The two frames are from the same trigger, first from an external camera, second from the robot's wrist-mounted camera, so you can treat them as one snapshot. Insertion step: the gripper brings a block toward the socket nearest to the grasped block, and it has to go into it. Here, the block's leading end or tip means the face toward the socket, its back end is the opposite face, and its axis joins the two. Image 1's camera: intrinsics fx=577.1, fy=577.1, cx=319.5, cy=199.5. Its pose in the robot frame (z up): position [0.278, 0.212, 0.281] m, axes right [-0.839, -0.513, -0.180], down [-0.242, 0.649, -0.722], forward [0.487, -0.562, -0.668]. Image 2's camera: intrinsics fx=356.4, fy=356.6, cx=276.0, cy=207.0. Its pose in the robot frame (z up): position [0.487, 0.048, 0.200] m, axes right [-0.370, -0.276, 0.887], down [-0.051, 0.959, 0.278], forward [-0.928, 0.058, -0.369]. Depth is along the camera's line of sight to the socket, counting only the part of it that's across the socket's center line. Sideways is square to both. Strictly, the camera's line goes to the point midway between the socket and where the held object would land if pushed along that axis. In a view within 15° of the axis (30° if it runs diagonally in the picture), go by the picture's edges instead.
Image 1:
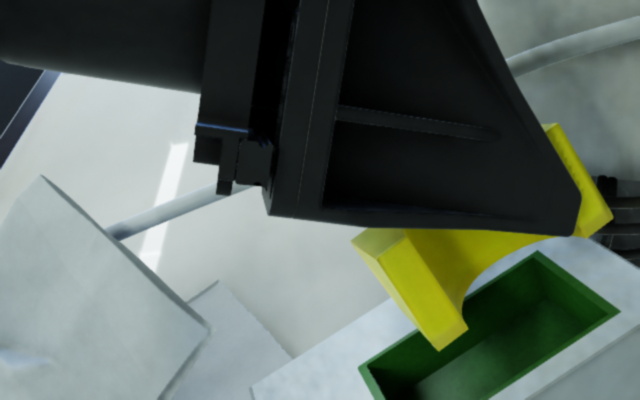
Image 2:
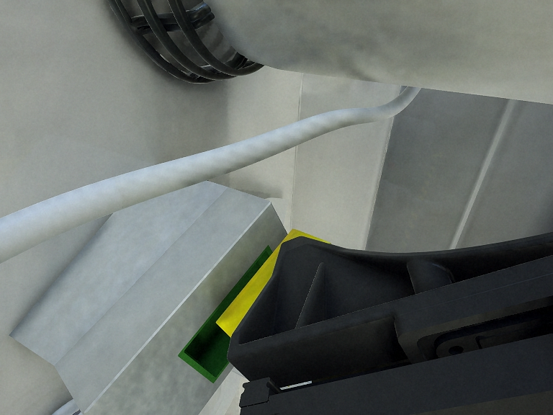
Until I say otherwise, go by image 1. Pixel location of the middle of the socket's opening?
[478, 341]

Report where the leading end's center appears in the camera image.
[500, 269]

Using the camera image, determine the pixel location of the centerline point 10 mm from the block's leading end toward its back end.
[483, 243]

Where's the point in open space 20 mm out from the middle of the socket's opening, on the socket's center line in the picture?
[455, 295]

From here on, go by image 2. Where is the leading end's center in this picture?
[271, 290]

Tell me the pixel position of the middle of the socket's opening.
[241, 313]

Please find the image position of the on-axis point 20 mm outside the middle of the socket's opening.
[267, 330]

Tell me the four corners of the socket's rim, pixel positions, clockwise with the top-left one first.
[266, 250], [286, 283], [215, 377], [182, 351]

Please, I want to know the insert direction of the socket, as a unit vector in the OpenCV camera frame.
[-0.72, -0.25, 0.65]

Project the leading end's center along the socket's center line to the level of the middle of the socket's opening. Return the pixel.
[255, 281]

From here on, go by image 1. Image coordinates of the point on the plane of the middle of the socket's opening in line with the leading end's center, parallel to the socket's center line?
[511, 297]

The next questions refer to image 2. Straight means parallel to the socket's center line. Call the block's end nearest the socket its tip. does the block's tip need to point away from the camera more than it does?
no

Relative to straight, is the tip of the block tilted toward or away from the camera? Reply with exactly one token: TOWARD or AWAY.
AWAY

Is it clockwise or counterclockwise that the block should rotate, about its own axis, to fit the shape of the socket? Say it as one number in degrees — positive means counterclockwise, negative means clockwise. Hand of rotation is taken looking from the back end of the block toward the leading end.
-2

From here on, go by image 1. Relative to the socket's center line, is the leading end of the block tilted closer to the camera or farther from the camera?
Closer

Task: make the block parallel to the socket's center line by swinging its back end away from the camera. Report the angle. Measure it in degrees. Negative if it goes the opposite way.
-13
